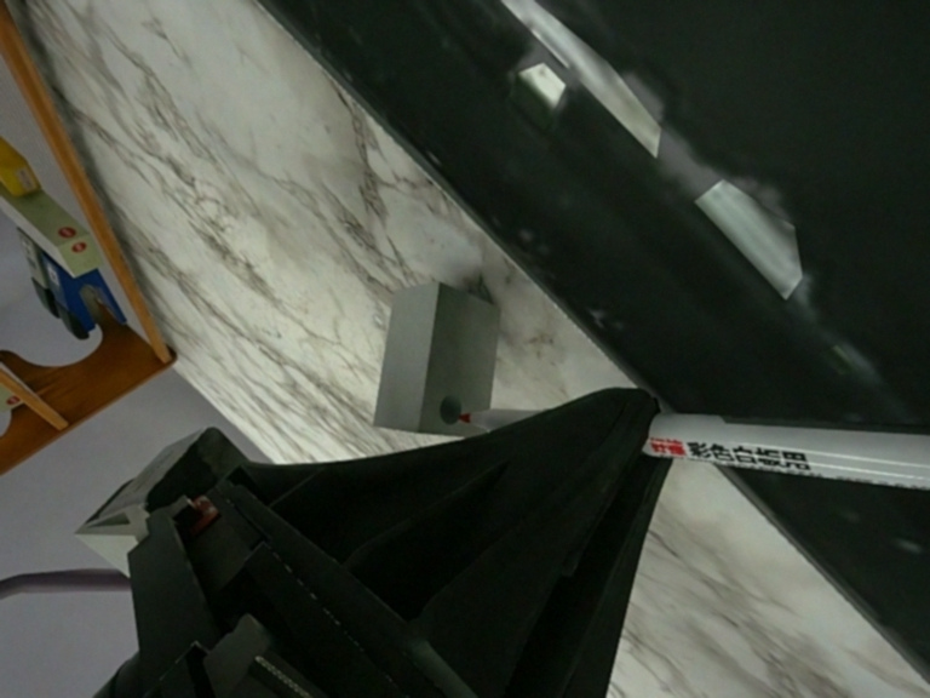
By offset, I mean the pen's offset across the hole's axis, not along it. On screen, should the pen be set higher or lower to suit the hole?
higher

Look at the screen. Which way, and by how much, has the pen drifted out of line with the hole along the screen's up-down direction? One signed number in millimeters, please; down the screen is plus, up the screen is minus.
+2.6 mm

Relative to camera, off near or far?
Near
